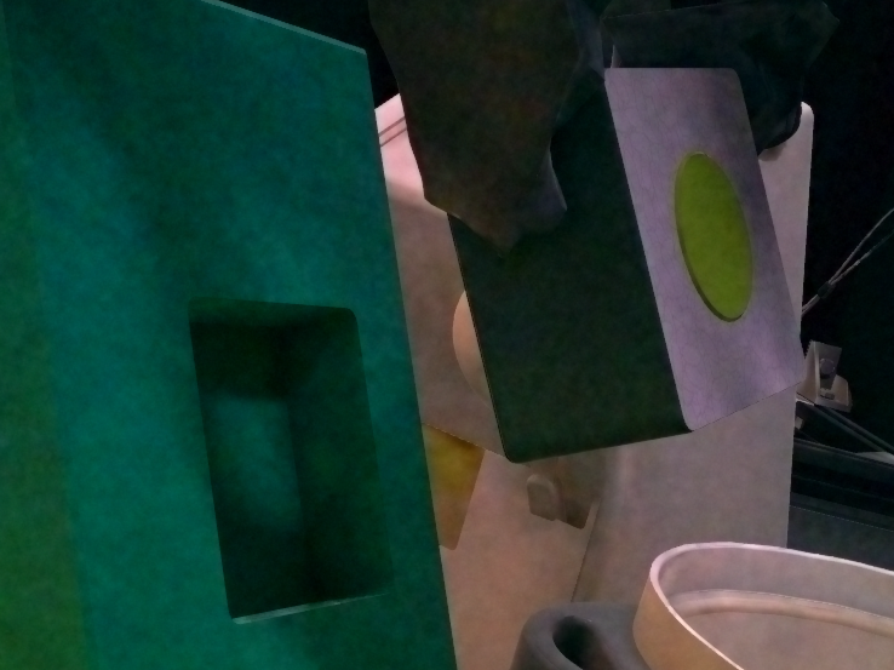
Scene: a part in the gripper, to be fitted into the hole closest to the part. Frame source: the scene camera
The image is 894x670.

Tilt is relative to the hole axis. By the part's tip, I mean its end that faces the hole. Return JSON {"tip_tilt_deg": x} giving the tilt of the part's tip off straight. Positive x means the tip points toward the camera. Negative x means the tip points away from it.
{"tip_tilt_deg": -4}

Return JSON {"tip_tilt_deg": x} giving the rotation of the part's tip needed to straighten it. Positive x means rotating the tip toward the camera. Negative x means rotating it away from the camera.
{"tip_tilt_deg": 4}
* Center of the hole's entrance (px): (298,454)

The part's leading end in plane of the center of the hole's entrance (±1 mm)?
No

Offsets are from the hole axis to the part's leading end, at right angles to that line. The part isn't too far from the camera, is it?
Yes, it is.

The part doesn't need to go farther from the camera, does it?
No, it doesn't.
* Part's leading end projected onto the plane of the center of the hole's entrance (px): (288,335)
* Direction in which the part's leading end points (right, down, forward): [-0.81, 0.18, 0.56]

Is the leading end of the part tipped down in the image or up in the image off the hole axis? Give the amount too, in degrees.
Down, 1 deg
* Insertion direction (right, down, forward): [-0.85, 0.16, 0.50]
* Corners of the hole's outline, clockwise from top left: (185,295), (355,308), (396,592), (230,626)

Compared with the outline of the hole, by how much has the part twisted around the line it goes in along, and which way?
Anticlockwise, 8°.

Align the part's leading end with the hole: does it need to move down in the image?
Yes
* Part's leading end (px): (543,279)

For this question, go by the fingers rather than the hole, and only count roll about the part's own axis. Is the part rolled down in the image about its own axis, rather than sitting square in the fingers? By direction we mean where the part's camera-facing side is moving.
Yes
